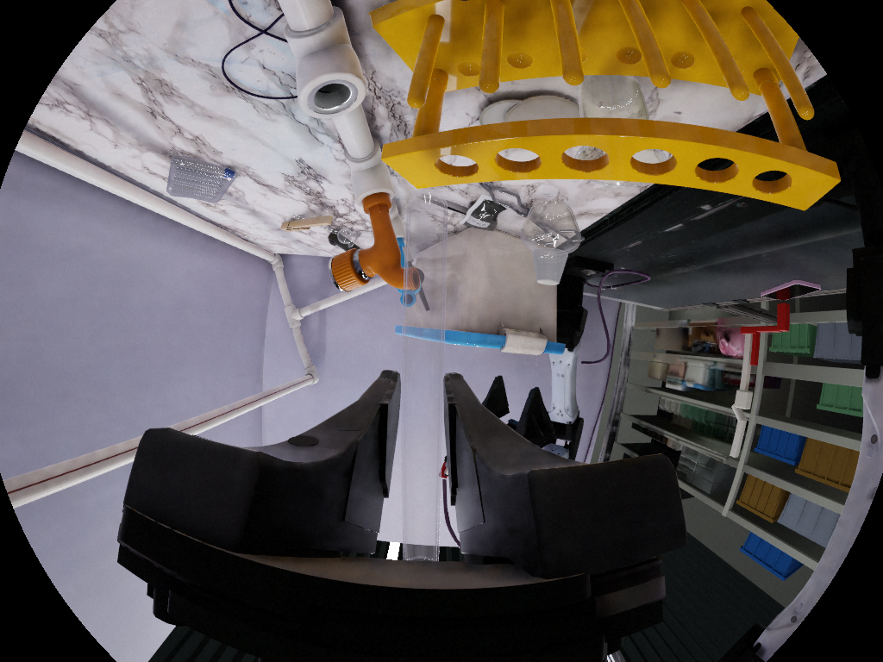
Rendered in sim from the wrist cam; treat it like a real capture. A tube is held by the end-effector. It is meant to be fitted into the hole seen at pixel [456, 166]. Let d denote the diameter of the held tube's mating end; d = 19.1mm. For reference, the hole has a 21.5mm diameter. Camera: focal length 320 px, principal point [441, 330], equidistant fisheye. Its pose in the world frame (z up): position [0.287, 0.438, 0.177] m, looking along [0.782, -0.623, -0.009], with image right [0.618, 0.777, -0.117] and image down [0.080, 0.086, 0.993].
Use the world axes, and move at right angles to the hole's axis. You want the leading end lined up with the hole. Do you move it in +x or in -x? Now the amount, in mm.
8.6 mm +x

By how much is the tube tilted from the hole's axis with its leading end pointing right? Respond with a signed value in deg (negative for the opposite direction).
-5

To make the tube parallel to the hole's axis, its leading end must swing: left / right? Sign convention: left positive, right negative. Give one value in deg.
-5

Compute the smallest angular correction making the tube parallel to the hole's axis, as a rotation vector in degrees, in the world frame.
[4, -3, 0]

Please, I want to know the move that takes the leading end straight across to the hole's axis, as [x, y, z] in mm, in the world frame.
[8.6, 9.1, 0.0]

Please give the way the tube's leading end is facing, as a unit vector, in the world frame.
[-0.06, -0.08, -1.00]

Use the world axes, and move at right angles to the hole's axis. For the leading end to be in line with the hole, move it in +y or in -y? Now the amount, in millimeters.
9.1 mm +y

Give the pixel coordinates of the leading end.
[428, 191]

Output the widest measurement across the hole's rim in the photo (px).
43

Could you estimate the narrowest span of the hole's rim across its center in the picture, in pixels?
21

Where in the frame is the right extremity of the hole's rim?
[478, 170]

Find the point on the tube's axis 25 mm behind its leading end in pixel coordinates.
[426, 238]

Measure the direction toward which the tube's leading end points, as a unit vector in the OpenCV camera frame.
[0.02, -1.00, 0.01]

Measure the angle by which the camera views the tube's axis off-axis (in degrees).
64

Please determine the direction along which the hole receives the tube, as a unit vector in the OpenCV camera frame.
[0.12, -0.99, 0.01]

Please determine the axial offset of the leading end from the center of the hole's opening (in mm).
16.6

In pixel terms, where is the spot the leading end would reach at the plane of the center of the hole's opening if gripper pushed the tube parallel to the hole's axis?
[432, 163]
